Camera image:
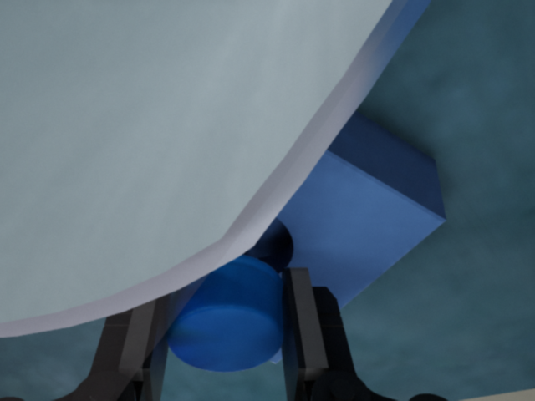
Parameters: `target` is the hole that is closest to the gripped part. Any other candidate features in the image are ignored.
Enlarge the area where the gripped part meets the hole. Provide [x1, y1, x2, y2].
[130, 130, 370, 370]
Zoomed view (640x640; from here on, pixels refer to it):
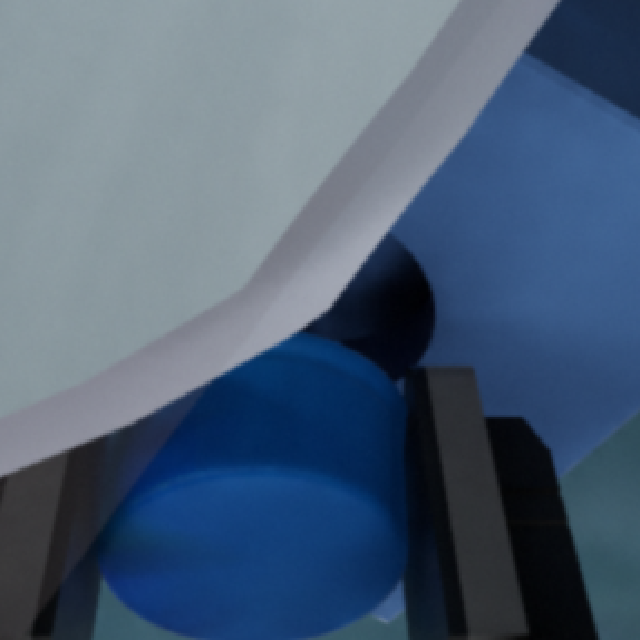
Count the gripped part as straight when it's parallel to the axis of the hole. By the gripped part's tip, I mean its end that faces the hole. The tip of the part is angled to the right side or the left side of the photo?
It is angled to the left side.
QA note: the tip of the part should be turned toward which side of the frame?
Right
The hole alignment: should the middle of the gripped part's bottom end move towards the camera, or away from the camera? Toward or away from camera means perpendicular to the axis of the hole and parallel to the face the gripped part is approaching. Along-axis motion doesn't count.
Towards
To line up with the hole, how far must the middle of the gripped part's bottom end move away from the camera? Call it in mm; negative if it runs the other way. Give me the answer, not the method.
-2.8
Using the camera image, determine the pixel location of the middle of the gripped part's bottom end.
(257,426)
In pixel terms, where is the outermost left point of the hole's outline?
(142,264)
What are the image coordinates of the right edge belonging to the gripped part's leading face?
(407,443)
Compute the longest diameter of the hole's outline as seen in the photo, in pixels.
297
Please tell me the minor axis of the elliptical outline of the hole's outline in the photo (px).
207
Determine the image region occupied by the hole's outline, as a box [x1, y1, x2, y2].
[143, 187, 435, 402]
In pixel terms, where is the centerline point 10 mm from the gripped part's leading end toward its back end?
(255,502)
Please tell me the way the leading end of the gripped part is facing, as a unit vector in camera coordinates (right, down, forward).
[-0.04, -0.64, 0.77]
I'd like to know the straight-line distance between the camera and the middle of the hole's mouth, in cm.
15.9 cm
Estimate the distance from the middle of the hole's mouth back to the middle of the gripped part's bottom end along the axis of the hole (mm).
16.2
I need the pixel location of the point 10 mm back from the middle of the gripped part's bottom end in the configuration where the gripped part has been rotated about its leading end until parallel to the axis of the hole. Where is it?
(237,501)
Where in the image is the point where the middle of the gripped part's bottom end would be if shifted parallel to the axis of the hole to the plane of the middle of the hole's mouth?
(285,319)
